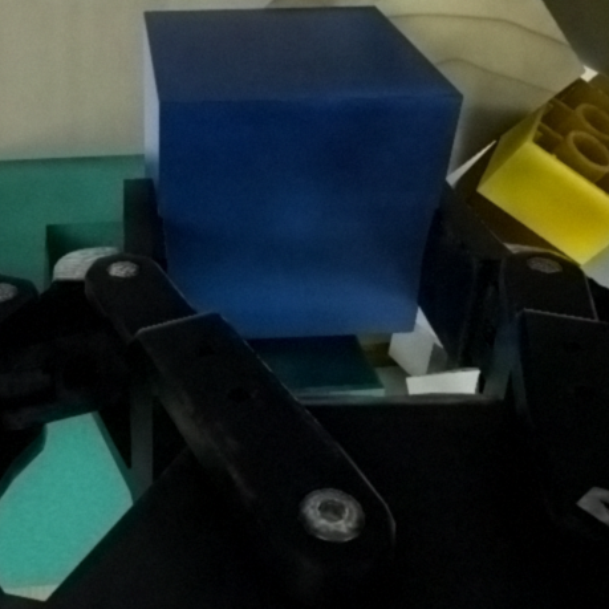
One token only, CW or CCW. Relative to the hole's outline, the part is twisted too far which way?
CW

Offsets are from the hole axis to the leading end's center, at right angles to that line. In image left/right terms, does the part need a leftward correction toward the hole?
Yes

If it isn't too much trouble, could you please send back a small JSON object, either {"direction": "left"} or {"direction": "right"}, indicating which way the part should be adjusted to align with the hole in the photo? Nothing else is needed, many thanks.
{"direction": "left"}

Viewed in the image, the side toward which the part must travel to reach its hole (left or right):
Left

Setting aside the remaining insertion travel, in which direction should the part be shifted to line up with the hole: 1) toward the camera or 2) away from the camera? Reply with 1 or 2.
2

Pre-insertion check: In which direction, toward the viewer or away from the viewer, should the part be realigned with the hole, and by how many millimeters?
Away from the viewer, 4 mm

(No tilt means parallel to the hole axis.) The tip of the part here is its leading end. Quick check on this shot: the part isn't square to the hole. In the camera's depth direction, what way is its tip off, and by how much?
Away from the camera, 4°
